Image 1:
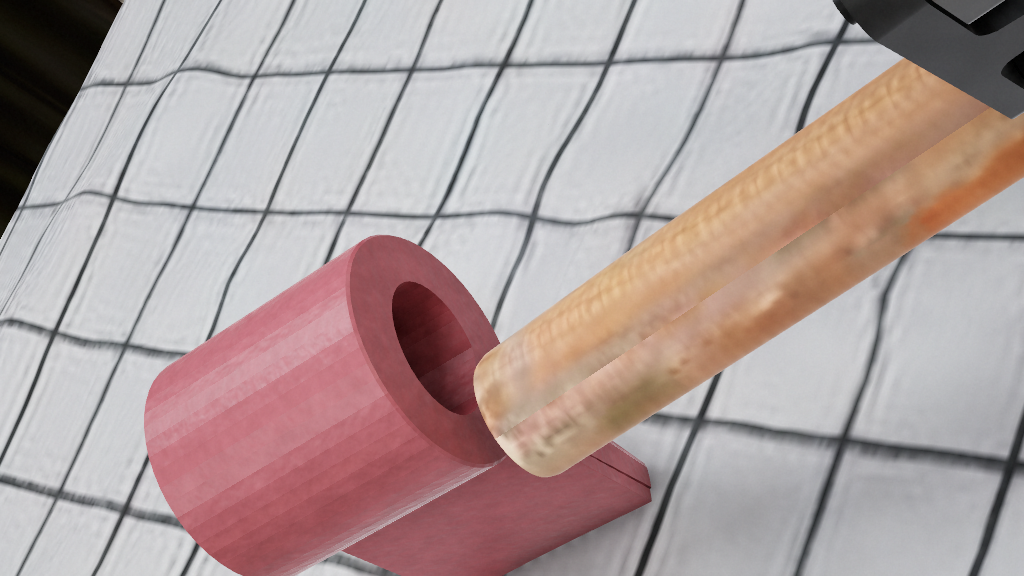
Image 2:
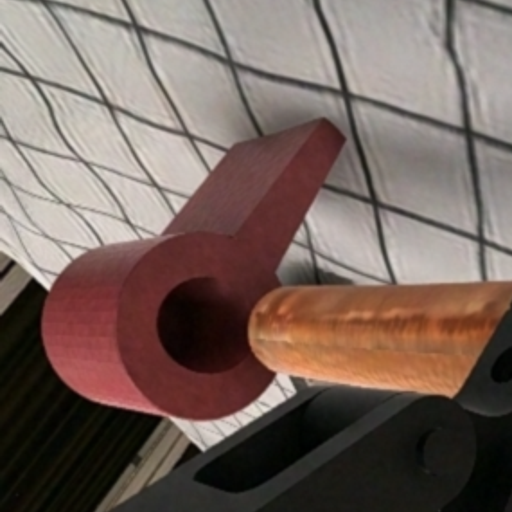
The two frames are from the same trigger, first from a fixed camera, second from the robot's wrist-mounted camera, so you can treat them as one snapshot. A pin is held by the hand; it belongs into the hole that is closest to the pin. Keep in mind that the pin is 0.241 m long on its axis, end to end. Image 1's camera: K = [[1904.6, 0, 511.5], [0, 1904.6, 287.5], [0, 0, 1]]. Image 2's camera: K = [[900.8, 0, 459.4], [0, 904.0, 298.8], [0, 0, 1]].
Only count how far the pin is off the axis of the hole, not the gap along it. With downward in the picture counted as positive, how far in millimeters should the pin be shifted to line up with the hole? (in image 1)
-19 mm
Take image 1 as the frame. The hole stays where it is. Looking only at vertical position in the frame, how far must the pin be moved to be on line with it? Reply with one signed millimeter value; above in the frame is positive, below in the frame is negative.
+19 mm
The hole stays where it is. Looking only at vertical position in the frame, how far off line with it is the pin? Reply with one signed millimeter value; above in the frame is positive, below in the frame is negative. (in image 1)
-19 mm
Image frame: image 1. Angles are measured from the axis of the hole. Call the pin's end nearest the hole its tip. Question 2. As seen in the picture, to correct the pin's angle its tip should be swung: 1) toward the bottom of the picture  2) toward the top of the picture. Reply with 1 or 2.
2
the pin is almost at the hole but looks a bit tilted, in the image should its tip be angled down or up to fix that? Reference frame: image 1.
its tip should be angled up.
